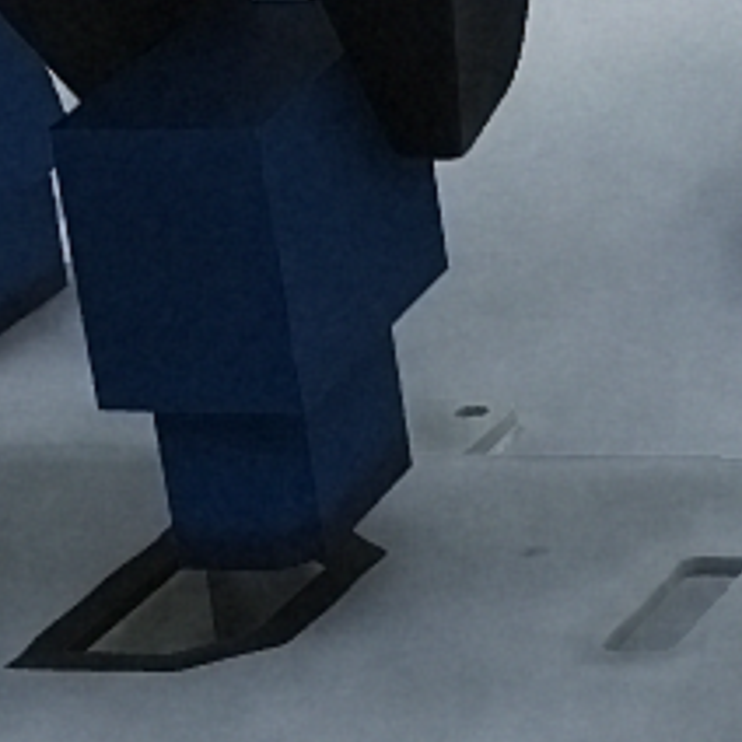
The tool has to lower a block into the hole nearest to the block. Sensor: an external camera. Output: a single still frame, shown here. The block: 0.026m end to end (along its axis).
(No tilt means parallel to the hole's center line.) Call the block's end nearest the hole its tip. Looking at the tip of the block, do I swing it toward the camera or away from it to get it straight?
Toward
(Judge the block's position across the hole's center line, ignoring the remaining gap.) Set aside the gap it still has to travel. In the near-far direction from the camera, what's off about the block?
It's too near the camera.
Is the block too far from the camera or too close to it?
Too close to the camera, by 2.2 mm.
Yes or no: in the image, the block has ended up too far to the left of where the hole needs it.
No
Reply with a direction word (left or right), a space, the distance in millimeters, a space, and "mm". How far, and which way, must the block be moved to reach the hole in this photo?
left 5.7 mm
